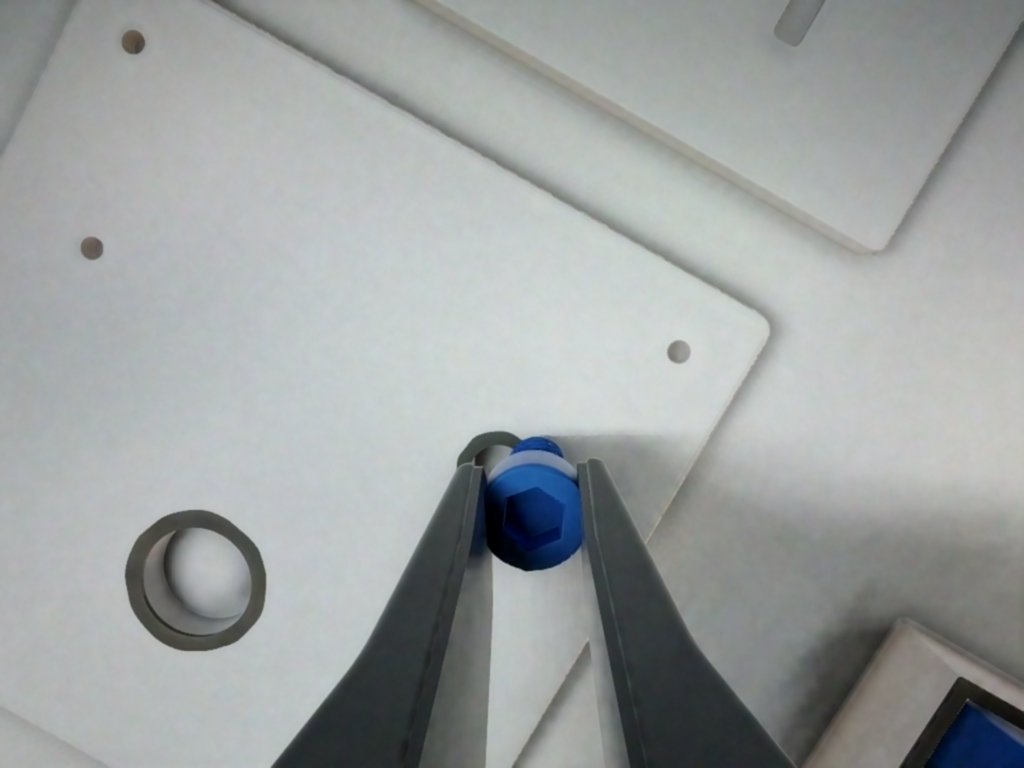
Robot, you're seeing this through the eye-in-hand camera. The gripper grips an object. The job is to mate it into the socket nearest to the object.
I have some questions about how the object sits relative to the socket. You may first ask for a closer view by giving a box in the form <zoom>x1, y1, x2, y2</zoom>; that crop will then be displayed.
<zoom>450, 360, 670, 580</zoom>
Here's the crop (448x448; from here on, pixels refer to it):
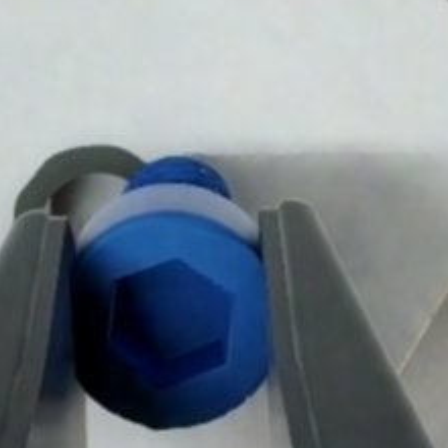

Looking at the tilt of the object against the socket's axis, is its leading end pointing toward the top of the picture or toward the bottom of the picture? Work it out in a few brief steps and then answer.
Leading end at (175,210)
20 mm back along its center line: (171,284)
If it were straight, that would be at (171,272)
The difference has a component of 11.9 px toward the bottom of the picture
At about 16.1 px/mm, that's 11.9 / 16.1 = 0.7 mm
Its back end leans asin(0.7 / 20) = 2° that way, so its leading end points toward the top of the picture
=> up

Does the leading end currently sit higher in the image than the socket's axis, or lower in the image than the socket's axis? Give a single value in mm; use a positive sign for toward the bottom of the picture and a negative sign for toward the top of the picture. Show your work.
Leading end at (175,210), socket at (99,233)
Gap along the axis ≈ 1.2 mm
Pushed straight in, it lands at (176,207)
Its miss has a component of 26.3 px toward the top of the picture
Scale that way ≈ 13.56 px/mm
Offset = 26.3 / 13.56 = 1.9 mm
=> -1.9

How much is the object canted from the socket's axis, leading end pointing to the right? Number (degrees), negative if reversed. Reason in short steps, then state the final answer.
Leading end at (175,210)
20 mm back along its center line: (171,284)
If it were straight, that would be at (171,272)
The difference has a component of 0.2 px to the right
At about 16.4 px/mm, that's 0.2 / 16.4 = 0.0 mm
Its back end leans asin(0.0 / 20) = 0° that way
=> 0
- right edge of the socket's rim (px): (160,233)
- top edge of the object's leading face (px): (176,153)
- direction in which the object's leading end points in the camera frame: [0.04, -0.14, 0.99]
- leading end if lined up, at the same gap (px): (98,236)
